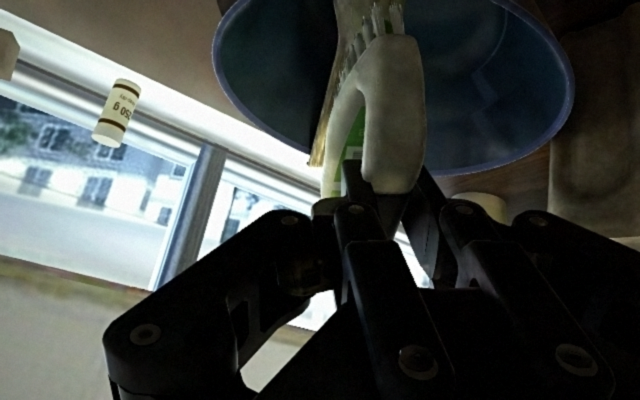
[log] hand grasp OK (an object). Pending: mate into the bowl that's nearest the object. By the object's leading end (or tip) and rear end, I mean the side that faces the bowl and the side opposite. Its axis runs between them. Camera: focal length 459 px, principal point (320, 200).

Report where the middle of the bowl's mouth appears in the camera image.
(380, 106)
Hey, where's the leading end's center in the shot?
(370, 92)
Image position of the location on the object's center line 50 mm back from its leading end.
(378, 190)
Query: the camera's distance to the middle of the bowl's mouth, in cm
24.3 cm
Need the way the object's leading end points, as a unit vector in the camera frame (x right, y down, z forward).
[0.00, -0.87, 0.50]
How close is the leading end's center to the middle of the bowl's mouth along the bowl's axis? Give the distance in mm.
14.2 mm
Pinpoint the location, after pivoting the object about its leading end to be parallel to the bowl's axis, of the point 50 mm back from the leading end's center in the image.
(349, 198)
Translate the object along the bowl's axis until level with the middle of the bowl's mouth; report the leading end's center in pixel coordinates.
(376, 65)
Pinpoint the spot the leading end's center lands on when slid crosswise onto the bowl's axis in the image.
(375, 131)
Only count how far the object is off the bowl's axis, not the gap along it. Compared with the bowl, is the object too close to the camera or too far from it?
Too close
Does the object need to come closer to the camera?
No.
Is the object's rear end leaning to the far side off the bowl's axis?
No
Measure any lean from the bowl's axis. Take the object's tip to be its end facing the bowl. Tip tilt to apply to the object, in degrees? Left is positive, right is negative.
-12°
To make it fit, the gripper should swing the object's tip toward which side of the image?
Right
